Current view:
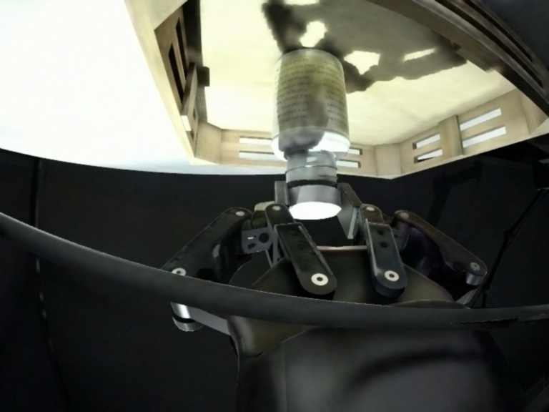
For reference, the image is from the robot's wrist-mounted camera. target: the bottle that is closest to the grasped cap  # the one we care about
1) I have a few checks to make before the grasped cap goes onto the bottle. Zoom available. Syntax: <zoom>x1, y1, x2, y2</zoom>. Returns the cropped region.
<zoom>270, 140, 370, 240</zoom>
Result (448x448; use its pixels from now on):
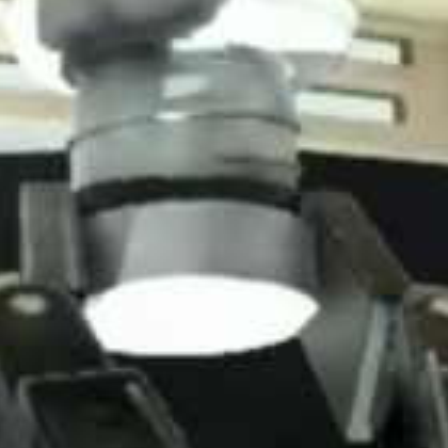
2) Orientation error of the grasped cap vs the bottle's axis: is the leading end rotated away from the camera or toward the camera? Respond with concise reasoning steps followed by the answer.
If it were straight, the grasped cap would be seen about 83° from end-on
It's seen about 70° from end-on
Its rear end leans 83 - 70 = 13° toward the camera, so its leading end points away from the camera
Answer: away
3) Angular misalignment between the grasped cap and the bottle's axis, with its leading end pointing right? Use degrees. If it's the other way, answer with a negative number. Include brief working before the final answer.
Leading end at [185, 249]
10 mm back along its center line: [188, 313]
If it were straight, that would be at [185, 315]
The difference has a component of 2.5 px right
At about 6.68 px/mm, that's 2.5 / 6.68 = 0.4 mm
Its rear end leans asin(0.4 / 10) = 2° that way, so its leading end points left
Answer: -2
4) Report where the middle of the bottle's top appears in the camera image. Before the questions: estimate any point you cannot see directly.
[184, 196]
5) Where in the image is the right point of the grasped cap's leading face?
[317, 245]
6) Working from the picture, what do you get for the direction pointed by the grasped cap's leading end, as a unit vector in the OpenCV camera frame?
[0.01, -0.95, 0.31]
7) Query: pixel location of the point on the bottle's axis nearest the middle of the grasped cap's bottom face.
[185, 251]
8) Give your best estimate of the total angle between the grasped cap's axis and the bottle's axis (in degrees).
13°
